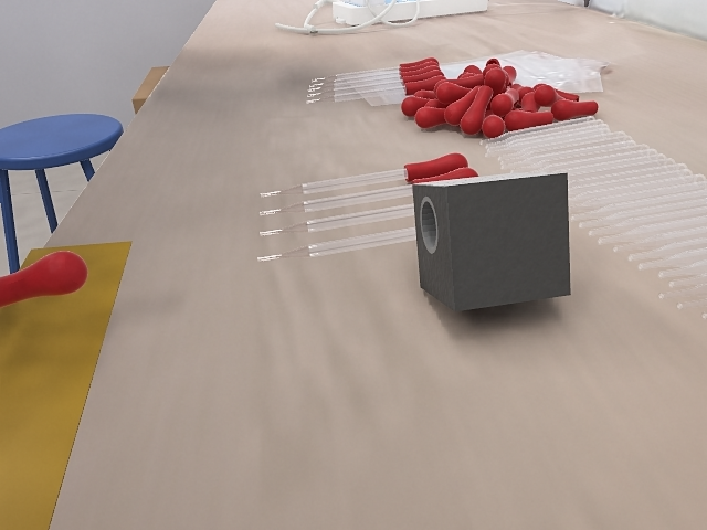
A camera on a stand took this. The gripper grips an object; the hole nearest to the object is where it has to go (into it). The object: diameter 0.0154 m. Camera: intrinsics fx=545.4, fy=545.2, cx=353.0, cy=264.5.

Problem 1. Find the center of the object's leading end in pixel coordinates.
(82, 266)
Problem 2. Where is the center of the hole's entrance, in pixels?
(428, 225)
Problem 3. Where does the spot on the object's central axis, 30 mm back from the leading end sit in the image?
(11, 289)
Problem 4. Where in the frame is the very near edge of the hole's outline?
(435, 224)
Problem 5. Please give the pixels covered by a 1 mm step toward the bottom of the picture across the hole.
2.6
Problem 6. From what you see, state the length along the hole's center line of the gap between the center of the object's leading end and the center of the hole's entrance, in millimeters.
125.9 mm
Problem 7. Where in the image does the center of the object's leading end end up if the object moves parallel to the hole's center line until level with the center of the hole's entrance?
(428, 225)
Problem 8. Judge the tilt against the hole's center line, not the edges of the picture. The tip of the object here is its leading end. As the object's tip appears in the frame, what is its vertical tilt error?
Tip tilted up
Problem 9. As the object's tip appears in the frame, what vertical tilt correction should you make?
Tip tilted down
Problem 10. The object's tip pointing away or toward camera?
toward
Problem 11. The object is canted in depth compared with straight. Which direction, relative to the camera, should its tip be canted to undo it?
Away from the camera
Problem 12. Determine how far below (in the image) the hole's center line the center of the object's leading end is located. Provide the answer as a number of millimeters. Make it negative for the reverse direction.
0.2
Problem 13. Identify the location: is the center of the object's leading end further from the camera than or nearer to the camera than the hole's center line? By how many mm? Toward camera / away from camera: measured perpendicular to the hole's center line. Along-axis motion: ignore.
further, 0.5 mm
